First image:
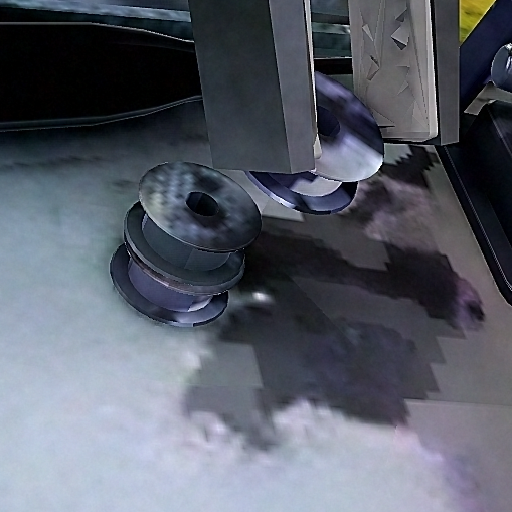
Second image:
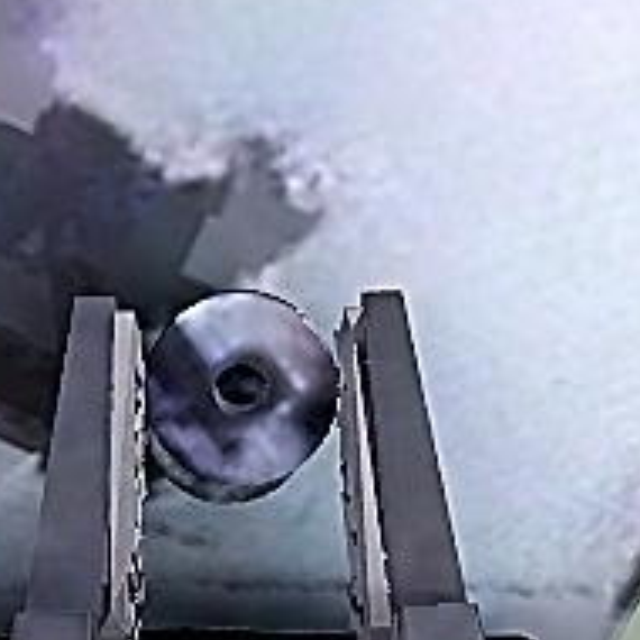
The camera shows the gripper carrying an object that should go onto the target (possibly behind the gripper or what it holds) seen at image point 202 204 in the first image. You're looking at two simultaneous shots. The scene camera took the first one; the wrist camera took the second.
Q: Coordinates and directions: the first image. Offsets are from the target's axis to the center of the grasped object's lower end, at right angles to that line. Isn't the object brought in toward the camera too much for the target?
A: Yes

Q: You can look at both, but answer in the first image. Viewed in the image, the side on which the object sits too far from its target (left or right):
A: Right

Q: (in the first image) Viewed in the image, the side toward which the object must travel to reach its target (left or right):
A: Left

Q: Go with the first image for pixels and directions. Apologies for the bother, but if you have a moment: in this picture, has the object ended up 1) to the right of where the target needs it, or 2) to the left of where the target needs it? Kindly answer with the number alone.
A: 1

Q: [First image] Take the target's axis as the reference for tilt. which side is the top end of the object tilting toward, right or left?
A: right

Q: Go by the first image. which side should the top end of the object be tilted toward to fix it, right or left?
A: left

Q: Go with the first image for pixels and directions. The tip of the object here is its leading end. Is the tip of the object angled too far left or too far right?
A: Too far left

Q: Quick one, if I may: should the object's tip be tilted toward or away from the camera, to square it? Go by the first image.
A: Toward

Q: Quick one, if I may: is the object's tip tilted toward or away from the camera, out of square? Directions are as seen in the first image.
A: Away

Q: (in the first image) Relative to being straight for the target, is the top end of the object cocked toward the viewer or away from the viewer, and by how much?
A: Toward the viewer, 6°
